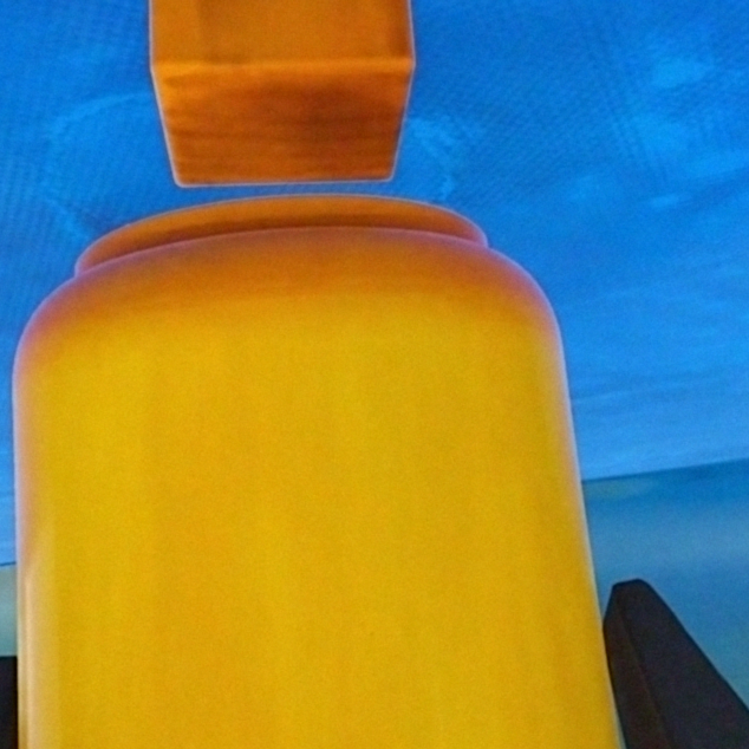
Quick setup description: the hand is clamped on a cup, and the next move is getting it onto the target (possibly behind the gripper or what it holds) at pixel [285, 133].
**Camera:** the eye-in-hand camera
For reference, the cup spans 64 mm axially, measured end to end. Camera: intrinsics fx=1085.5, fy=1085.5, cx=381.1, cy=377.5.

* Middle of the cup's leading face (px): (284, 261)
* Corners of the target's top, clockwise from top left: (147, 68), (419, 63), (395, 184), (174, 190)
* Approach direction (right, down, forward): [-0.07, -0.96, 0.28]
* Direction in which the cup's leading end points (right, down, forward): [-0.09, -0.98, 0.16]
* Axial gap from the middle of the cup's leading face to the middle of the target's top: 18.0 mm
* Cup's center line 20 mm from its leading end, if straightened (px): (295, 469)
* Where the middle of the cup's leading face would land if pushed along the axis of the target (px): (276, 93)
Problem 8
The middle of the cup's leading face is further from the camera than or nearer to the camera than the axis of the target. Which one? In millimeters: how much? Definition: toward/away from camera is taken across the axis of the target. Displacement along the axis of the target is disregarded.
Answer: 7.8 mm nearer
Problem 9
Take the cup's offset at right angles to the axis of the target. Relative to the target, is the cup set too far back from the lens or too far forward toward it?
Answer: Too far forward toward the lens, 7.8 mm.
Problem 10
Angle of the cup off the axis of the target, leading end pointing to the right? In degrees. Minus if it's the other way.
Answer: -2
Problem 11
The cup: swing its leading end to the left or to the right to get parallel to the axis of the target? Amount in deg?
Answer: 2° right
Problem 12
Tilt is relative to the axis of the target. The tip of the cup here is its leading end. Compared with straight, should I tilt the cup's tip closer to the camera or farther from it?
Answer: Farther from the camera.
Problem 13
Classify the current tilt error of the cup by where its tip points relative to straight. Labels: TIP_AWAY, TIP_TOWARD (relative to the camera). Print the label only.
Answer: TIP_TOWARD
